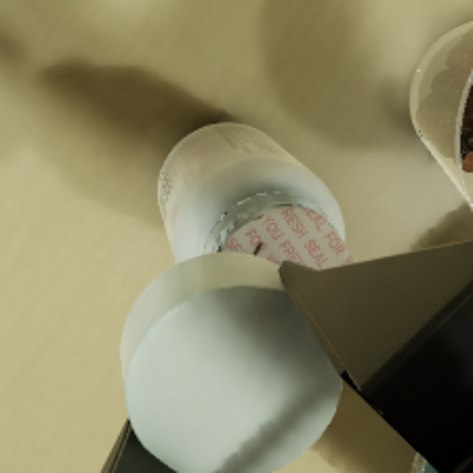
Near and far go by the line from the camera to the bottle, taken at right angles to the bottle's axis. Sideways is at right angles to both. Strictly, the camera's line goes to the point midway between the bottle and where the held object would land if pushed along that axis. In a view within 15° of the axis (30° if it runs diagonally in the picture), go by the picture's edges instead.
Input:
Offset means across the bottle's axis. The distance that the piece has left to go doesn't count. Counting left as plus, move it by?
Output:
-20.8 mm
